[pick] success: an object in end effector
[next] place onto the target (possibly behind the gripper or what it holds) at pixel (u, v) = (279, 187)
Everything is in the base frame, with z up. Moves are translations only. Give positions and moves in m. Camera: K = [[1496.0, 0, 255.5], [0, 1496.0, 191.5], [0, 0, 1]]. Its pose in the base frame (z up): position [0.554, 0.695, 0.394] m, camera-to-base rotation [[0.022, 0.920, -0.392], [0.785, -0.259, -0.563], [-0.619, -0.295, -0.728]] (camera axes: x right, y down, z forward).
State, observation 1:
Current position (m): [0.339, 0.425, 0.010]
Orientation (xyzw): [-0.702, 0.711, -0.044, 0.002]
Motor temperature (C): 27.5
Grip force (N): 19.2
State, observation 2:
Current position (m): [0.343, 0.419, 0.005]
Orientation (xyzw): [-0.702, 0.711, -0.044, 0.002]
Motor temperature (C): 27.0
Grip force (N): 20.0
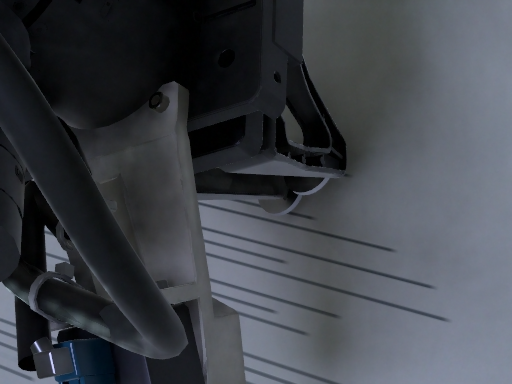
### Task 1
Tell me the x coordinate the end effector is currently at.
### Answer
0.343
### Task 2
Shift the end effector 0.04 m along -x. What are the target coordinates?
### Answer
[0.303, 0.419, 0.005]
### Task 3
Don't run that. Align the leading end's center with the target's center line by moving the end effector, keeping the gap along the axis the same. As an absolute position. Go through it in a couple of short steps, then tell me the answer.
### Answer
Now at [0.343, 0.419, 0.005]
Move by [0.002, -0.015, 0.000]
x: 0.343 + 0.002 = 0.345
y: 0.419 - 0.015 = 0.404
z: 0.005 + 0.000 = 0.005
Answer: [0.345, 0.404, 0.005]
